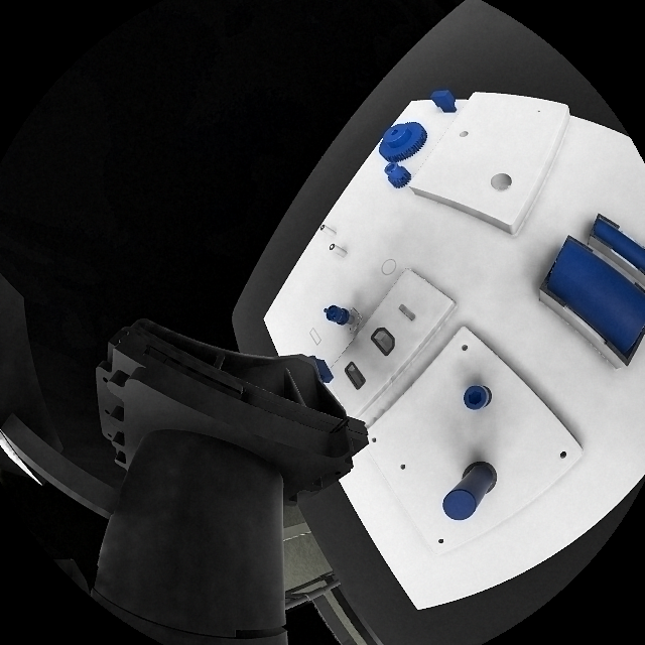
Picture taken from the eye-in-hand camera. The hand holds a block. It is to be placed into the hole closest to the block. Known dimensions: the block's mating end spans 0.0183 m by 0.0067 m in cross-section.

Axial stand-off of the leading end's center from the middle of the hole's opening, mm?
21.9 mm
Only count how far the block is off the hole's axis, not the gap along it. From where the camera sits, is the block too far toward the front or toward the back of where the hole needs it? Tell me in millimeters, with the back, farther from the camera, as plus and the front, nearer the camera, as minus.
+9.8 mm
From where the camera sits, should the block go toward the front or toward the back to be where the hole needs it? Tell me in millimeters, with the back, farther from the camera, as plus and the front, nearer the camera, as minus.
-9.8 mm
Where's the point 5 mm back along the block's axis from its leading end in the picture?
(321, 370)
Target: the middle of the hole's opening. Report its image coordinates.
(354, 375)
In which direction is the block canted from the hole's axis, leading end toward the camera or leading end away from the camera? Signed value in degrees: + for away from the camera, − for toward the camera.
0
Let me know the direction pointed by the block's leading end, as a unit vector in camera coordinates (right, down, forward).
[0.73, 0.23, 0.64]
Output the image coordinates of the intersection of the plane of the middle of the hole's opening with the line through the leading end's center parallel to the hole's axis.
(345, 374)
